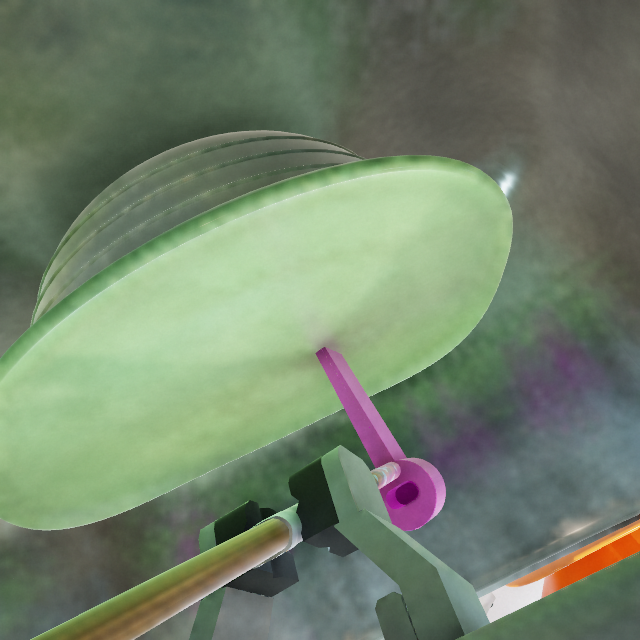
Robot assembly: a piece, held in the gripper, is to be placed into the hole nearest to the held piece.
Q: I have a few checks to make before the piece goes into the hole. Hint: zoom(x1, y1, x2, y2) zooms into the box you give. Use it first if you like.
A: zoom(320, 420, 430, 530)
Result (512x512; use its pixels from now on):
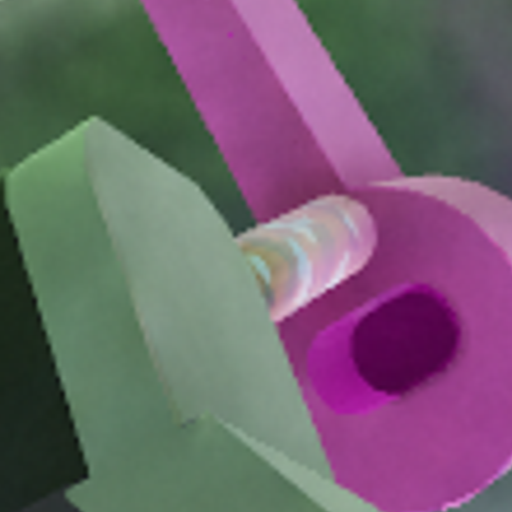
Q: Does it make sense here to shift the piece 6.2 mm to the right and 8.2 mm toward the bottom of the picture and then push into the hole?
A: Not yet. Tilt the piece's back end 2° to the left and 3° toward the top of the picture, pivoting on its leading end. Then make that move, and guide it straight in.
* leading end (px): [308, 252]
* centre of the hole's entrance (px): [382, 349]
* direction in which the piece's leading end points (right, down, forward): [0.34, 0.15, 0.93]
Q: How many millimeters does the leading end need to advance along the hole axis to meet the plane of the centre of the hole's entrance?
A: Hard to tell when looking along the axis: probably 0 to 15 mm. A look from the side would settle it.
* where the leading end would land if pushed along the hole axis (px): [312, 251]
